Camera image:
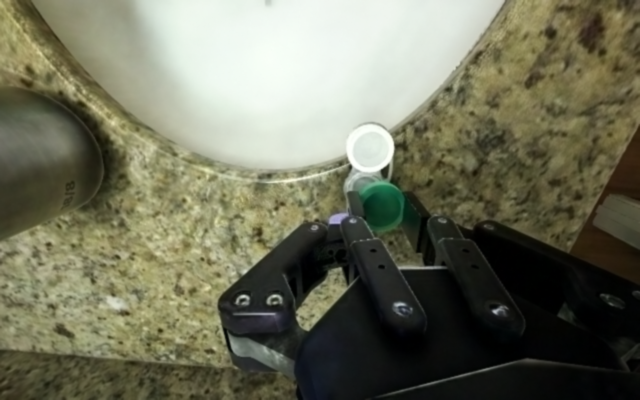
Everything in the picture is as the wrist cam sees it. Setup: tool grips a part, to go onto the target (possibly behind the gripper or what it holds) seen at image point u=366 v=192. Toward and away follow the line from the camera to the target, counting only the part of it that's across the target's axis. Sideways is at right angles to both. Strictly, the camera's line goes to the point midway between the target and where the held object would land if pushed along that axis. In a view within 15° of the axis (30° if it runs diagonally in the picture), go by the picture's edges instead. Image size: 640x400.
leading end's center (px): (378, 204)
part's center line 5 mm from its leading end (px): (380, 207)
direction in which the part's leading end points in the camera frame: [0.03, -0.35, 0.94]
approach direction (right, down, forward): [0.03, -0.40, 0.92]
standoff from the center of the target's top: 19.4 mm
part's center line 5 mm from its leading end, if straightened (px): (380, 207)
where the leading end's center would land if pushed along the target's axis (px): (374, 192)
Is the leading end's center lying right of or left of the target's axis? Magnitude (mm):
right, 4.9 mm
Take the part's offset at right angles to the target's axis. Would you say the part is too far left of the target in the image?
No
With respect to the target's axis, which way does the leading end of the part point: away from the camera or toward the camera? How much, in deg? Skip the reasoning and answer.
away, 2 degrees
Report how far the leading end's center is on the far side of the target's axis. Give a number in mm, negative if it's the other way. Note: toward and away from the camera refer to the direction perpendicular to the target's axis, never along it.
+2.5
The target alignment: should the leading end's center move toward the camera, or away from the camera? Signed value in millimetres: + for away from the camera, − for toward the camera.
-2.5
